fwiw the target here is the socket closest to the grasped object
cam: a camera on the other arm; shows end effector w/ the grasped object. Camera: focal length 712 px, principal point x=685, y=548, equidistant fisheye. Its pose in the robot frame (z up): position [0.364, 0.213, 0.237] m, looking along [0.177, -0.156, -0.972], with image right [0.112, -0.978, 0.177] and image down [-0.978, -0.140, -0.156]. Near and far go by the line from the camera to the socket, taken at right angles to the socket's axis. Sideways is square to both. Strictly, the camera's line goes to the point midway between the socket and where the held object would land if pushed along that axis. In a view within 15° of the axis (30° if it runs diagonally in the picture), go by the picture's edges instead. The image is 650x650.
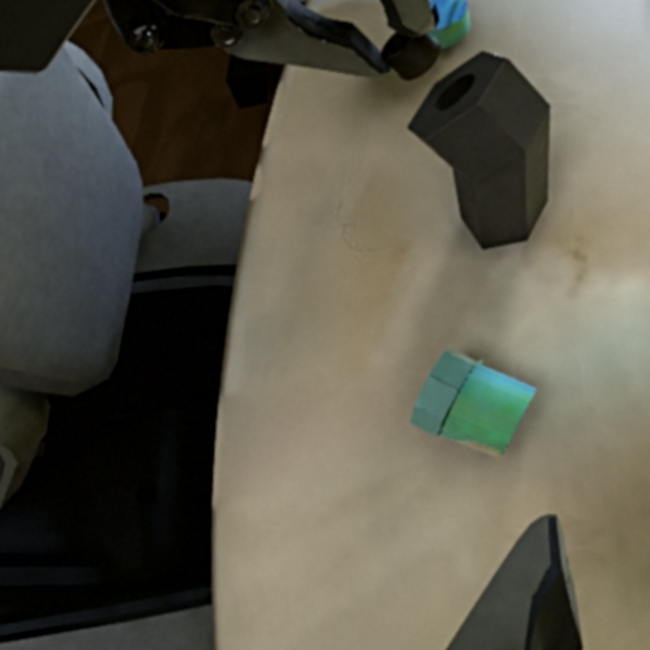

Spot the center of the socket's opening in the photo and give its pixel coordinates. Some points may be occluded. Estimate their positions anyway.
x=454, y=92
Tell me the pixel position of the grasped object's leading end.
x=421, y=60
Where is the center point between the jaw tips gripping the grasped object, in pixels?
x=415, y=59
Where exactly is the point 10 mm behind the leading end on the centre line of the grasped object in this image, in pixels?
x=401, y=43
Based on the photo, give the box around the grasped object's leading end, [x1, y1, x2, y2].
[401, 40, 442, 81]
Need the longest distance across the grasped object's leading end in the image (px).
53
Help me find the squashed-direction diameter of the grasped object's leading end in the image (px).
24
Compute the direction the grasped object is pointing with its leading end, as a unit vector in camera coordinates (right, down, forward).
[0.35, 0.07, 0.93]
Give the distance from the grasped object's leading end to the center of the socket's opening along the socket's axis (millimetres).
17.9
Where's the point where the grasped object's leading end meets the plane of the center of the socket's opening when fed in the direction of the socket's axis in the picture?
x=456, y=95
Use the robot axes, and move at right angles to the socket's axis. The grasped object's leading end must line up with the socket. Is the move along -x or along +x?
+x
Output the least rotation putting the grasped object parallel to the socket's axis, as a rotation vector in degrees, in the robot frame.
[-7, 9, -6]
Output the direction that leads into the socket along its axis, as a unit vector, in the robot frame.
[-0.05, -0.60, -0.80]
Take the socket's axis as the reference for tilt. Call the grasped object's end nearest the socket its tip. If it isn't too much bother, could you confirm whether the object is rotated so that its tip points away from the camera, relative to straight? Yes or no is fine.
Yes
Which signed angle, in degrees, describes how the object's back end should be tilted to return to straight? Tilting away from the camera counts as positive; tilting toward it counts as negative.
+12°
